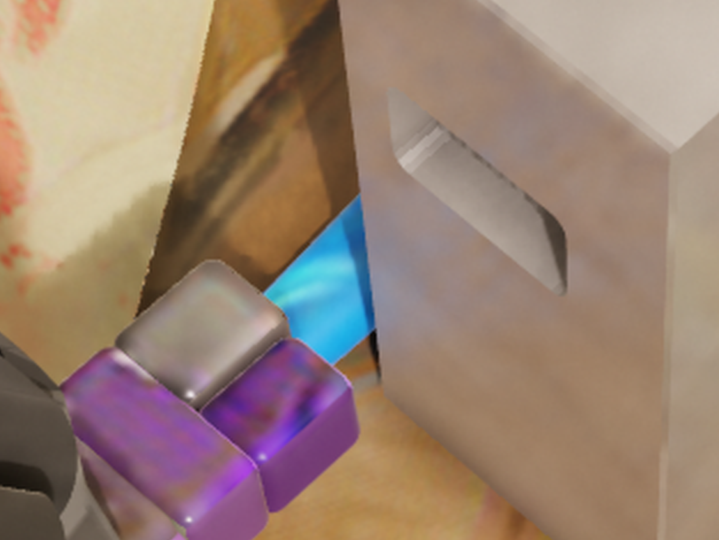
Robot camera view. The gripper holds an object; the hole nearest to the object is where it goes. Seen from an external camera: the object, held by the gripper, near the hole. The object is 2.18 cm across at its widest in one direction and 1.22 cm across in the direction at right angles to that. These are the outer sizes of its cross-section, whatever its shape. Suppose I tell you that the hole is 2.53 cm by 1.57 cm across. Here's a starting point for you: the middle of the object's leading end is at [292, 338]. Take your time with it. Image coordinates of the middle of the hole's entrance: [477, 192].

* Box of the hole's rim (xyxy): [385, 78, 567, 304]
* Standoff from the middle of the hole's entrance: 26 mm
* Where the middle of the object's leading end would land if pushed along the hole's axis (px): [477, 176]

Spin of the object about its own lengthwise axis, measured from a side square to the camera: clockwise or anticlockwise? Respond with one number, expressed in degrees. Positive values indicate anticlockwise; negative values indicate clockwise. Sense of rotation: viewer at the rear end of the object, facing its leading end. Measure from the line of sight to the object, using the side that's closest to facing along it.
28

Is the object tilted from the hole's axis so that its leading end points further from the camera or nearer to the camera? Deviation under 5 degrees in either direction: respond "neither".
neither

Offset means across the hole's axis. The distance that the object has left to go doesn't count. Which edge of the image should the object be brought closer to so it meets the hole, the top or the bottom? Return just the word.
bottom

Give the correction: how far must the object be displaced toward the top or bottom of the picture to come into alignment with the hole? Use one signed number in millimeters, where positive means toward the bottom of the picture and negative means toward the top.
+1 mm

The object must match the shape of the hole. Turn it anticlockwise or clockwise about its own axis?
Clockwise

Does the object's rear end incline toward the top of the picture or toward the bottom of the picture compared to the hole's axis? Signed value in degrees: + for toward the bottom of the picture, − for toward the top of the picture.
0

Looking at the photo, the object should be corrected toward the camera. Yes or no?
No

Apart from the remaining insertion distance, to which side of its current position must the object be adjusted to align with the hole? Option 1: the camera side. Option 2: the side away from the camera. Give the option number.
2
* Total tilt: 0 degrees
